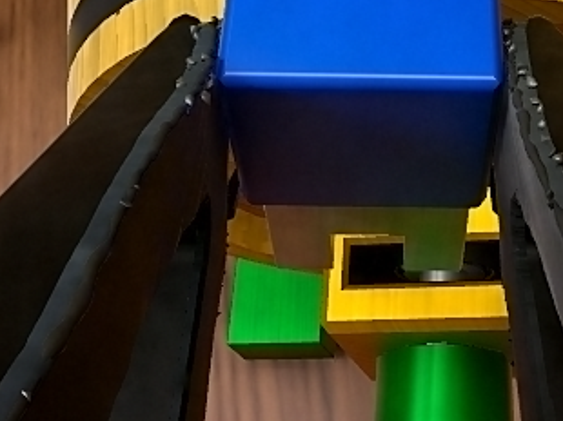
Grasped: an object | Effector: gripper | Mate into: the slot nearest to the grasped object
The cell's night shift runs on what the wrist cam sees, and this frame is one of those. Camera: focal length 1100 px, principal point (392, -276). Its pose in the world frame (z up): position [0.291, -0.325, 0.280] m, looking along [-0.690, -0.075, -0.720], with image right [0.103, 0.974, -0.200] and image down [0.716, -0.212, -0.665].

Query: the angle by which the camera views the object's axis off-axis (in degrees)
19
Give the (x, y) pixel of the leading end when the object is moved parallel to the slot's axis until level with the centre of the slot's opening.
(409, 318)
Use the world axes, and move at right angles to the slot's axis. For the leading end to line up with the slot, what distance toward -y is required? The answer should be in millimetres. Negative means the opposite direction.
-3.0
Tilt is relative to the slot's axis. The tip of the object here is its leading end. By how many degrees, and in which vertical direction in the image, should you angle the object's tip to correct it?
2° up
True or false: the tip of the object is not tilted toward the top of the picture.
True
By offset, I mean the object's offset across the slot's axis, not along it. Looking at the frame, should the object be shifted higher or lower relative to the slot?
Higher
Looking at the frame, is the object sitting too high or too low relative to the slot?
Too low
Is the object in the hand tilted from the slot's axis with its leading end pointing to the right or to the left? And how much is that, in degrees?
12 deg left
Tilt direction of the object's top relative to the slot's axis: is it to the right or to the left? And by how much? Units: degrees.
12 deg right
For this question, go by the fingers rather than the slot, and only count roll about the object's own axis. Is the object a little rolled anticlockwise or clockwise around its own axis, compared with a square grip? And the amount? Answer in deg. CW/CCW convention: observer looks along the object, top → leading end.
1 deg clockwise
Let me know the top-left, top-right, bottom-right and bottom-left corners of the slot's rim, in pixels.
(347, 241), (507, 235), (509, 280), (345, 285)
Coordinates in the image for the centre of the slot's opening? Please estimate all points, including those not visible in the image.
(426, 260)
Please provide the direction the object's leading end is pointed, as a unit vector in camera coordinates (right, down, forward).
[0.00, 0.71, 0.71]
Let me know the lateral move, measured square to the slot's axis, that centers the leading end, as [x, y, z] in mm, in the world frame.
[-6.5, 3.0, 0.0]
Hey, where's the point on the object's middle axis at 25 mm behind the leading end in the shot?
(366, 165)
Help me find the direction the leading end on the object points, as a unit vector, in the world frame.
[0.02, -0.21, -0.98]
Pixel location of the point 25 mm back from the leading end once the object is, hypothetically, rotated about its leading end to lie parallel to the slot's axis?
(312, 177)
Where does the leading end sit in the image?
(369, 260)
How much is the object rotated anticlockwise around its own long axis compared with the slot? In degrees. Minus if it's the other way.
1
